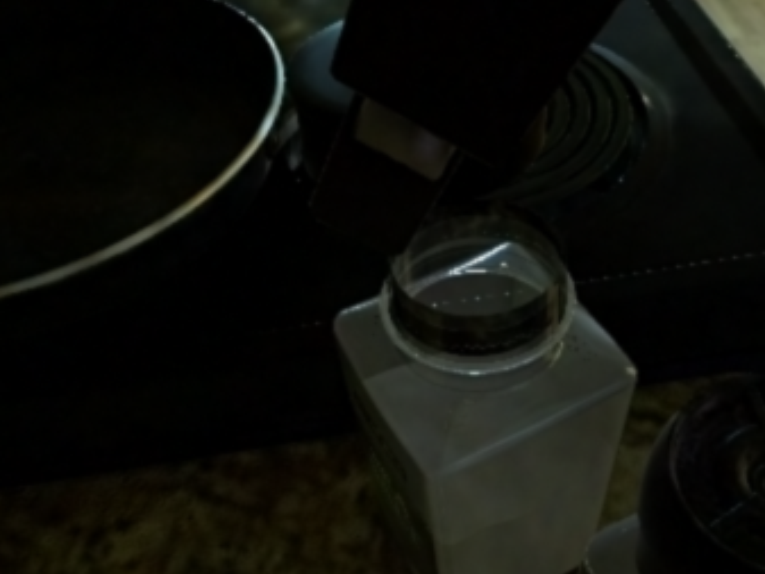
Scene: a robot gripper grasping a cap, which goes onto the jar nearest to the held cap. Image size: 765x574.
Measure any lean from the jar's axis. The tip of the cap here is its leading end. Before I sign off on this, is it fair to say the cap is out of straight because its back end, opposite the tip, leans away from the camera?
Yes

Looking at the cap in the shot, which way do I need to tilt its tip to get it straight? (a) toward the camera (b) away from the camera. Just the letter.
b

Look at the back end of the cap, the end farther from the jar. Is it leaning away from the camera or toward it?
Away

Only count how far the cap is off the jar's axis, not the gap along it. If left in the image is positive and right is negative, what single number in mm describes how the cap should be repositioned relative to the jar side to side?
-11.3 mm

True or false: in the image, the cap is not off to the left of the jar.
False

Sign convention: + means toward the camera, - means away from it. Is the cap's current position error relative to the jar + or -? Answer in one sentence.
The error is +.
